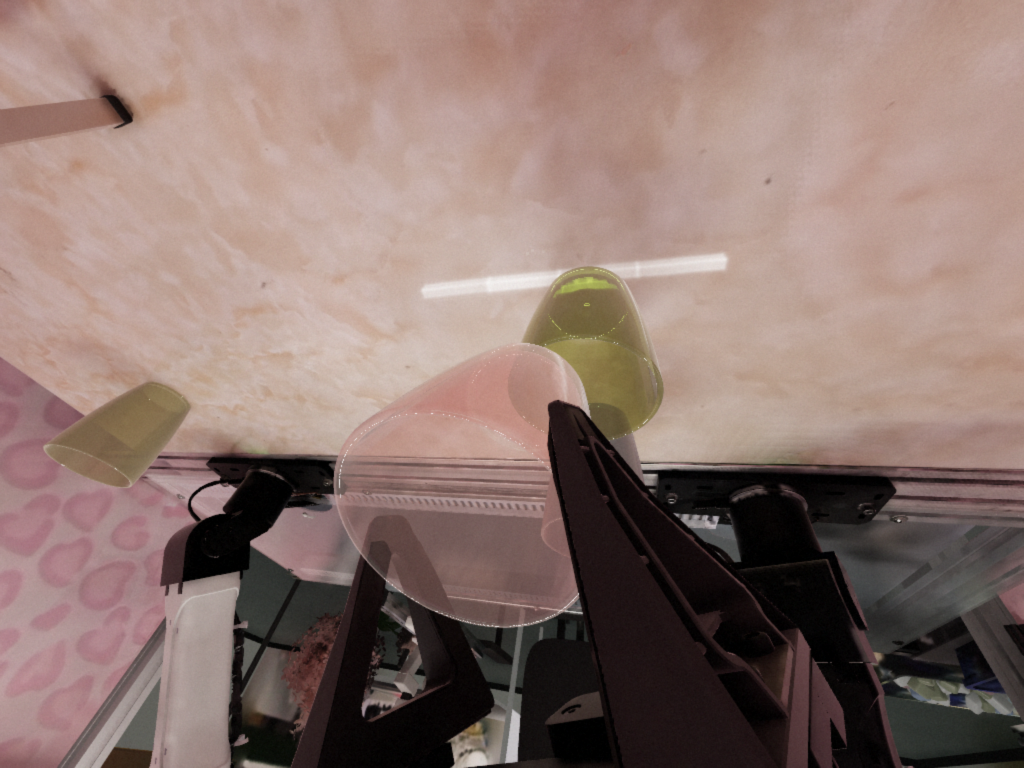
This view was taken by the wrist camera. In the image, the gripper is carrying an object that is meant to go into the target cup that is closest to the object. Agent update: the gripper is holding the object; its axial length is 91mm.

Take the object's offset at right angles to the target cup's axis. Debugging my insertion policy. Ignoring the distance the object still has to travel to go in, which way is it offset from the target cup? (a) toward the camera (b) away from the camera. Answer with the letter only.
a
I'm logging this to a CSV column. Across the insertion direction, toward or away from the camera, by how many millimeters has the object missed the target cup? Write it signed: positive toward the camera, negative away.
10
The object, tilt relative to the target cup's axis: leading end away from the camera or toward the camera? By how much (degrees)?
away, 20°
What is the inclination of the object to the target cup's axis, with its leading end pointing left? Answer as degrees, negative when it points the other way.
-7
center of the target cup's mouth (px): (582, 396)
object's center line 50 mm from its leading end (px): (494, 455)
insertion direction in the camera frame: [0.17, -0.69, 0.70]
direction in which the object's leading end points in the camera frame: [0.27, -0.40, 0.88]
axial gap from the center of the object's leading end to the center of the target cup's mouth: 16 mm
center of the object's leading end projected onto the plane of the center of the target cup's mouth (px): (529, 377)
